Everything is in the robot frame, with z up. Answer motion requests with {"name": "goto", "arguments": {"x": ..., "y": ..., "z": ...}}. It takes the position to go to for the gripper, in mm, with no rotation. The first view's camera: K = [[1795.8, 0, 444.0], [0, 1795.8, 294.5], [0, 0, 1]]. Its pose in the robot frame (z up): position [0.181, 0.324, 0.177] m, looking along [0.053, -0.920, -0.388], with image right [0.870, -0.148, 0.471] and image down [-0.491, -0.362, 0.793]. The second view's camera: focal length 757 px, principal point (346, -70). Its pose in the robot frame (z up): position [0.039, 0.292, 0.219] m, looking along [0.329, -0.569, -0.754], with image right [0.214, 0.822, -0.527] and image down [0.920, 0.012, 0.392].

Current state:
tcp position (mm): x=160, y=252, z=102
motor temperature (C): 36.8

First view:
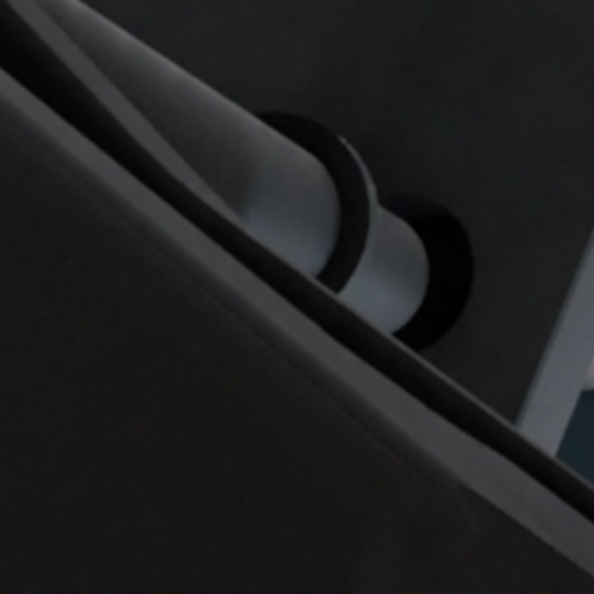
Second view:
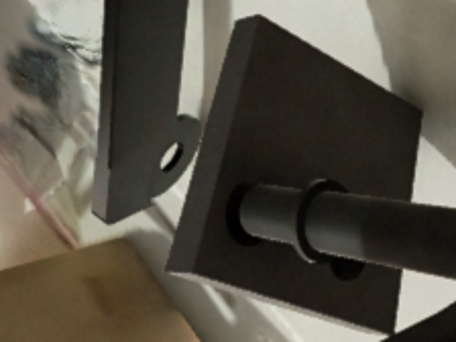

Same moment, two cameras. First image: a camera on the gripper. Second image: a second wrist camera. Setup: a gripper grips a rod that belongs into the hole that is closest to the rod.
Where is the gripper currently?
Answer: x=160, y=252, z=102

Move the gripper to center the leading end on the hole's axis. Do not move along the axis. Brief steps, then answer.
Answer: Now at x=160, y=252, z=102
Move by x=1, y=0, z=-1
x: 160 + 1 = 161
y: 252 + 0 = 252
z: 102 - 1 = 101
=> {"name": "goto", "arguments": {"x": 161, "y": 252, "z": 101}}

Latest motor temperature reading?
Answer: 36.8 C
